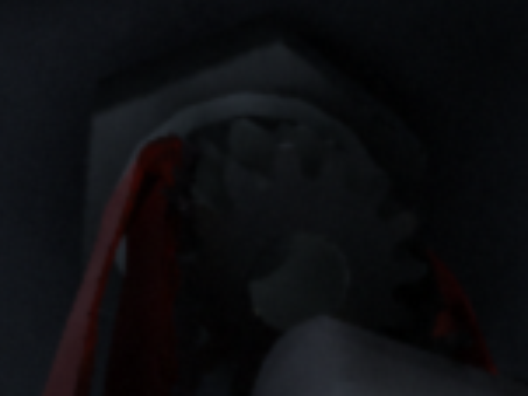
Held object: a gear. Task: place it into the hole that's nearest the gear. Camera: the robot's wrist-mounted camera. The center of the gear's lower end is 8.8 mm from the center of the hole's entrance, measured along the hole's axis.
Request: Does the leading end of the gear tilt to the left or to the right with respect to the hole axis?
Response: Left

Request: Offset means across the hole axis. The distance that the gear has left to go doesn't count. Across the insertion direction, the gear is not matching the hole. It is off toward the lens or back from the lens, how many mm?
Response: Toward the lens, 2.2 mm.

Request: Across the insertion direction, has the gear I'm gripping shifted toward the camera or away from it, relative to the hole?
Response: It has shifted toward the camera.

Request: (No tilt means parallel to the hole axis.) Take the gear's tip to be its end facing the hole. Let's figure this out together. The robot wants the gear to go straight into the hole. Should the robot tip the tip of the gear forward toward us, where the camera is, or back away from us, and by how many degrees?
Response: Forward toward us, 7.8 degrees.

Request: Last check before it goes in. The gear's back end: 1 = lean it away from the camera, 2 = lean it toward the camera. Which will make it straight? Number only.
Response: 1
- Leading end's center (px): (251, 238)
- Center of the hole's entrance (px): (250, 227)
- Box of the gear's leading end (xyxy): [131, 118, 362, 353]
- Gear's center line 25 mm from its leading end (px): (298, 282)
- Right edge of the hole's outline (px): (364, 199)
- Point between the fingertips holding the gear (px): (284, 220)
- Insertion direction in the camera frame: [-0.29, -0.28, 0.92]
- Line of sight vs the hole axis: 26.3 degrees
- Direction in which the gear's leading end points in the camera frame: [-0.46, -0.10, 0.88]
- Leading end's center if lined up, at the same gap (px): (256, 249)
